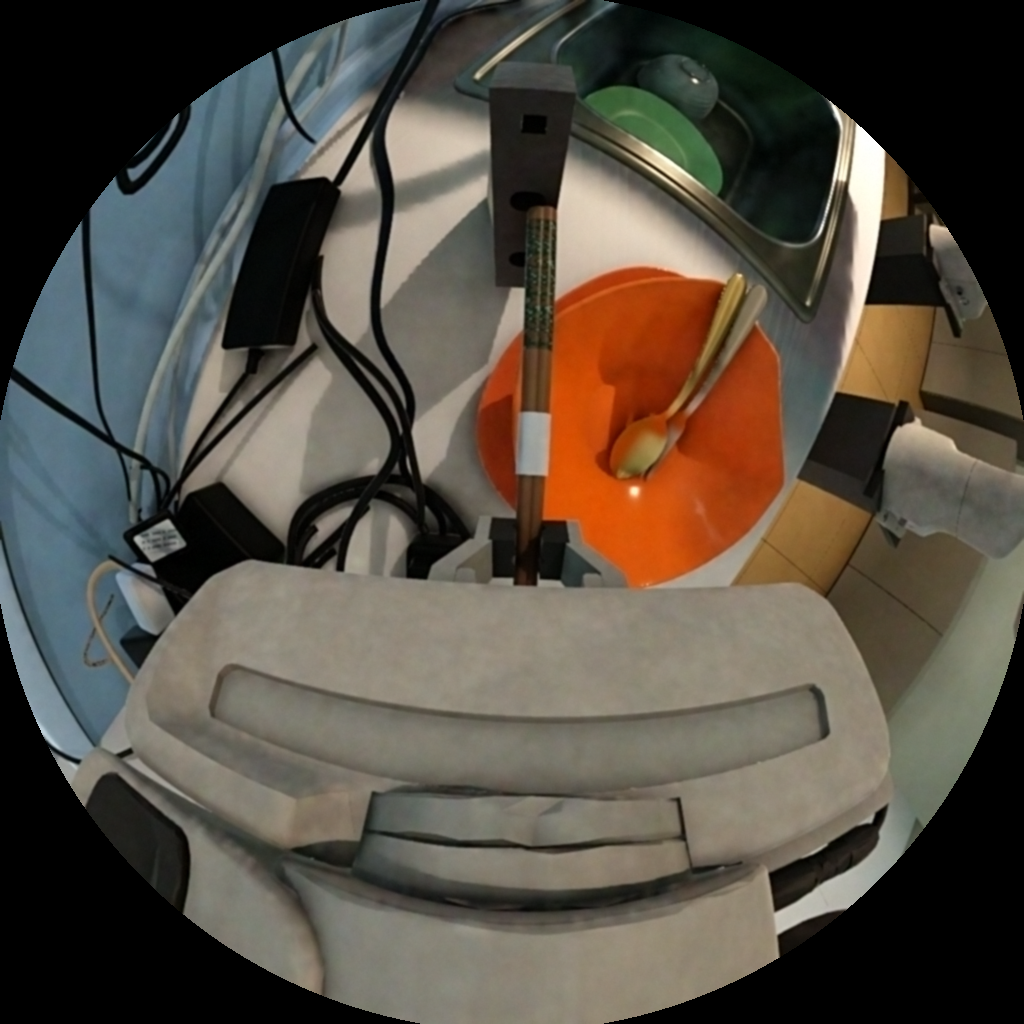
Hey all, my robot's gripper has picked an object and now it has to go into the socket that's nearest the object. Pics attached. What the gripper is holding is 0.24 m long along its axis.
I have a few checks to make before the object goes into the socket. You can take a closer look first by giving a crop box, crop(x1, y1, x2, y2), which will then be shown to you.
crop(460, 140, 620, 300)
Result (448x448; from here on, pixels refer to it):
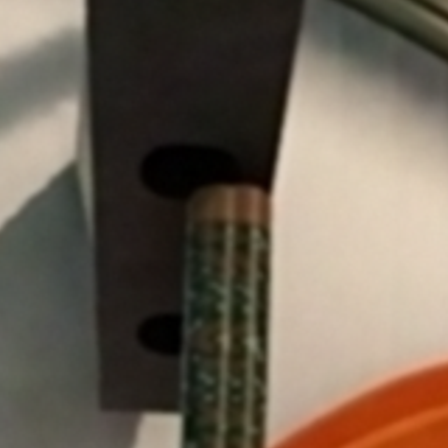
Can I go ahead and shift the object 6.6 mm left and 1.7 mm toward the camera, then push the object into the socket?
No. Tilt the object's tail end 8° toward the camera, pivoting on its leading end. Then make that move, and push it straight in.
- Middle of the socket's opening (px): (190, 173)
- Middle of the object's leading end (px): (231, 201)
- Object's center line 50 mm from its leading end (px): (223, 446)
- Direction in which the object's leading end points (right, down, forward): [0.05, -0.99, -0.10]
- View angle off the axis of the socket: 38°
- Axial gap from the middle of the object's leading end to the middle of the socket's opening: 5.4 mm
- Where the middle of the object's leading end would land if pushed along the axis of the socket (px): (231, 182)
